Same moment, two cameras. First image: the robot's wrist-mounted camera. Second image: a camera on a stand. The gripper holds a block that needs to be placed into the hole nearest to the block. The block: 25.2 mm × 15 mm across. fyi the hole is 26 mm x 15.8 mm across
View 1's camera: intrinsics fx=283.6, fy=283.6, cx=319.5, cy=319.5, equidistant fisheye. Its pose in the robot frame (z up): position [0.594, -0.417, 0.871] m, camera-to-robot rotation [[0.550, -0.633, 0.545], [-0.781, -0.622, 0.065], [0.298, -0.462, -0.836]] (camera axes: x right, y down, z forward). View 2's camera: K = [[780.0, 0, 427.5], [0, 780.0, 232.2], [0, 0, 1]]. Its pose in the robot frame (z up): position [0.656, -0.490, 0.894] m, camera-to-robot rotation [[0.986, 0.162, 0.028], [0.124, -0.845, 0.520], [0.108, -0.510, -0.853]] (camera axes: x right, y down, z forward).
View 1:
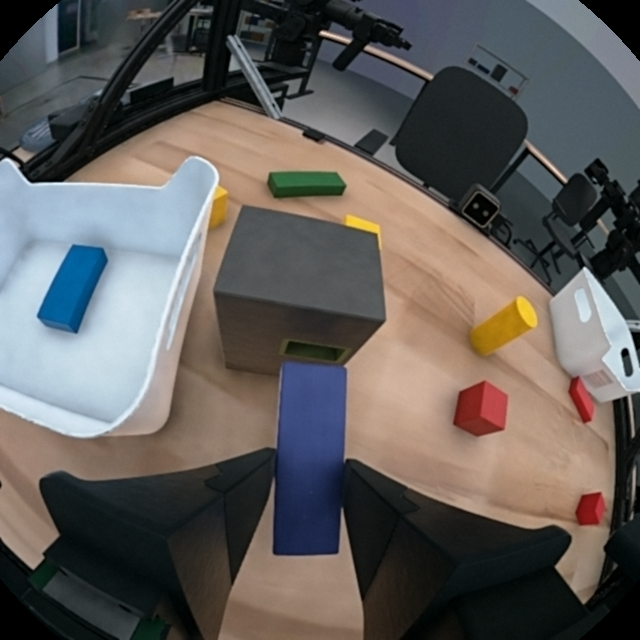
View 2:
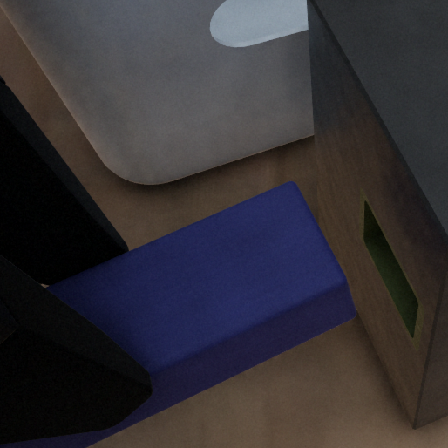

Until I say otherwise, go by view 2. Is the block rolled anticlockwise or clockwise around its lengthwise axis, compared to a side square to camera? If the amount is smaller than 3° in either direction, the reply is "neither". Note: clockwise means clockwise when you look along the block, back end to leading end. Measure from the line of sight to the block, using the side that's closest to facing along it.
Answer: Anticlockwise

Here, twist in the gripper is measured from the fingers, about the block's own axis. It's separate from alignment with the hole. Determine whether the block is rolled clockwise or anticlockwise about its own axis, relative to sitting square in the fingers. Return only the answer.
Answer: Clockwise

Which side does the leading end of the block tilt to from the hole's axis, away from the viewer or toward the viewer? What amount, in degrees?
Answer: Toward, 5.9°

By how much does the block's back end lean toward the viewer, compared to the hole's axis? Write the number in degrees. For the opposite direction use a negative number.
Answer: -5.9

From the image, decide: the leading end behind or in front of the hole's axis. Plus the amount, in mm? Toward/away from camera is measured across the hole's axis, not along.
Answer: In front, 9 mm

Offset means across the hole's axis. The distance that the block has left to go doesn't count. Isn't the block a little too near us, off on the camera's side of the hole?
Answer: Yes

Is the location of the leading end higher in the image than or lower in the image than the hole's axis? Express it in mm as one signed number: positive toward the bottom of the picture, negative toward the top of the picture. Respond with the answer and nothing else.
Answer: -8

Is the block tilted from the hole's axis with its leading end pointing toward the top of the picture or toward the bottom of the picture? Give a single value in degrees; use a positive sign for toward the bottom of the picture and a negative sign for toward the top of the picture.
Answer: -5.9

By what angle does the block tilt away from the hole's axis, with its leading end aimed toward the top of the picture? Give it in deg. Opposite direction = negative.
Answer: +5.9

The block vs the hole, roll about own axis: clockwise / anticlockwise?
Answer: Anticlockwise

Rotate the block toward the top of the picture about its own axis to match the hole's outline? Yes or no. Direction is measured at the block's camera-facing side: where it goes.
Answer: No
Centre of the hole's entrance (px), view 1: (314, 351)
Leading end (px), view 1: (312, 367)
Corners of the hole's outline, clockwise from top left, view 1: (288, 340), (346, 349), (336, 361), (283, 354)
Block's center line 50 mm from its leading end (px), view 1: (306, 491)
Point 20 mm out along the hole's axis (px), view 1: (311, 393)
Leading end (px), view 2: (326, 247)
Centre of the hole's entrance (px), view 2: (388, 269)
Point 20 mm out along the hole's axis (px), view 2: (294, 302)
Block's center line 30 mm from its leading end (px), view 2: (173, 317)
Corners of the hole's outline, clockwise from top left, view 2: (364, 197), (418, 302), (413, 340), (363, 240)
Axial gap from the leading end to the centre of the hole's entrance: 12 mm
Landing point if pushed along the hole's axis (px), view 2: (386, 227)
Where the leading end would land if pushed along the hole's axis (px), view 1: (314, 340)

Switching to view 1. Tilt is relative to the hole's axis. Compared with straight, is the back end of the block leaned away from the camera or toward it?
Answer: Away from the camera

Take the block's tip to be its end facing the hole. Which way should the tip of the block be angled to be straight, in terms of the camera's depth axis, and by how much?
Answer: Away from the camera, 8.3°
